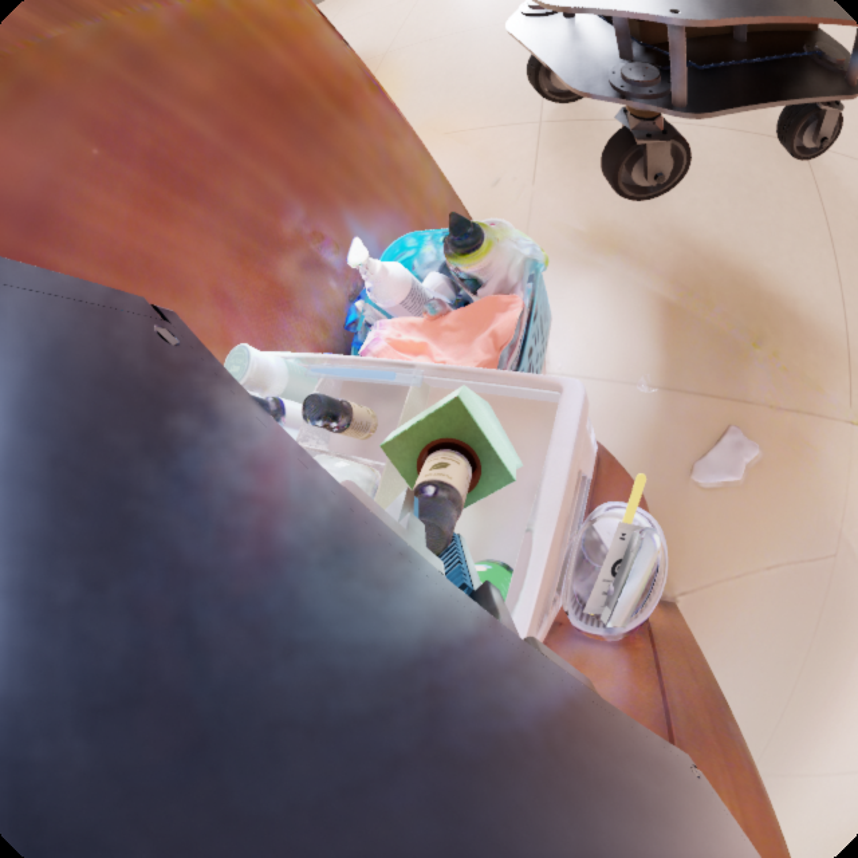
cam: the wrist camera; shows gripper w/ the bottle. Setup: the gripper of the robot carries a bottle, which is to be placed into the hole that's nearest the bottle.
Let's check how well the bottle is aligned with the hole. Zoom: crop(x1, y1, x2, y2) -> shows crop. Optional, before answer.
crop(360, 400, 530, 570)
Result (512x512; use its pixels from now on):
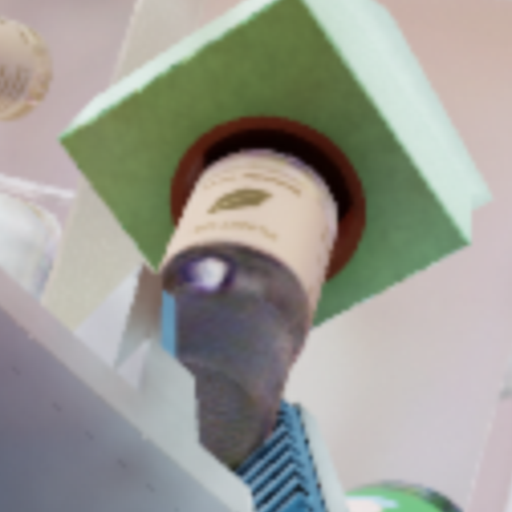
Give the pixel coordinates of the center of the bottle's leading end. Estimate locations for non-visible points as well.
(264, 213)
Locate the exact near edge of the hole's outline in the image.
(296, 134)
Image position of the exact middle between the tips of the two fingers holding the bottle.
(187, 387)
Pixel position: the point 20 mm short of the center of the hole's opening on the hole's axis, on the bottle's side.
(246, 259)
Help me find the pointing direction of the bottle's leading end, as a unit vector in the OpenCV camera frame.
[0.20, -0.36, 0.91]
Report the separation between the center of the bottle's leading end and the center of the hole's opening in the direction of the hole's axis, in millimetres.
3 mm
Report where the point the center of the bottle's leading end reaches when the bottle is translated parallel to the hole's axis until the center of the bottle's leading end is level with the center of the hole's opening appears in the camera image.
(267, 206)
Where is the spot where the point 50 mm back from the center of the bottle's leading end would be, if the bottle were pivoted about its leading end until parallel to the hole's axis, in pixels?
(203, 366)
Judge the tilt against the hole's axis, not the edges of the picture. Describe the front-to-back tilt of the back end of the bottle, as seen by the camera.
Leaning away from the camera
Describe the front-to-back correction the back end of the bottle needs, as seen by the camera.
Leaning toward the camera
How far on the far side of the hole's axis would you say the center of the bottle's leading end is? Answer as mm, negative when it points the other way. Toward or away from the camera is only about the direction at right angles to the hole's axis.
0
